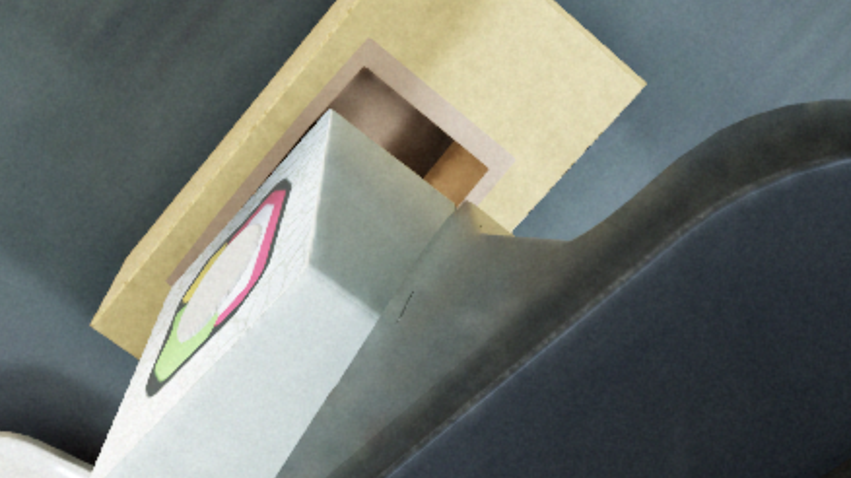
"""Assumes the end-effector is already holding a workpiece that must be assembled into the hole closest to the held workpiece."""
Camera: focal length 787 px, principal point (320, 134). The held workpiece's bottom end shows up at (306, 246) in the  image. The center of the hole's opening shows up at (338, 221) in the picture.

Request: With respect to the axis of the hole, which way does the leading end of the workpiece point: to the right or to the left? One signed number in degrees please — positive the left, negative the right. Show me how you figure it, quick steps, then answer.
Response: Leading end at (306, 246)
30 mm back along its center line: (281, 399)
If it were straight, that would be at (310, 354)
The difference has a component of 33.9 px to the left
At about 9.62 px/mm, that's 33.9 / 9.62 = 3.5 mm
Its back end leans asin(3.5 / 30) = 7° that way, so its leading end points to the right
=> -7
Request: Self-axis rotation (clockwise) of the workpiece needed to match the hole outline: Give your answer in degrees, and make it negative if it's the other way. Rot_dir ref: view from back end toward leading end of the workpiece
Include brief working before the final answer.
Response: Across its leading end, its midline runs from (246, 203) to (365, 289)
Matched to the hole, that would run from (246, 202) to (364, 289)
So it's rolled about 1° anticlockwise
=> 1
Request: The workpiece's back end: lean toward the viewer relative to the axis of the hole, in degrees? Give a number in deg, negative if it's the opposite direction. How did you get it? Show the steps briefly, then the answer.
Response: If it were straight, the workpiece would be seen about 22° from end-on
It's seen about 32° from end-on
Its back end leans 32 - 22 = 10° away from the viewer, so its leading end points toward the viewer
=> -10
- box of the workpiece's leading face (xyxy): [170, 105, 455, 367]
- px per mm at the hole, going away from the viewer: 6.3
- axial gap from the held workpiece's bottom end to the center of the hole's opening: 8.5 mm
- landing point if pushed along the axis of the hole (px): (306, 225)
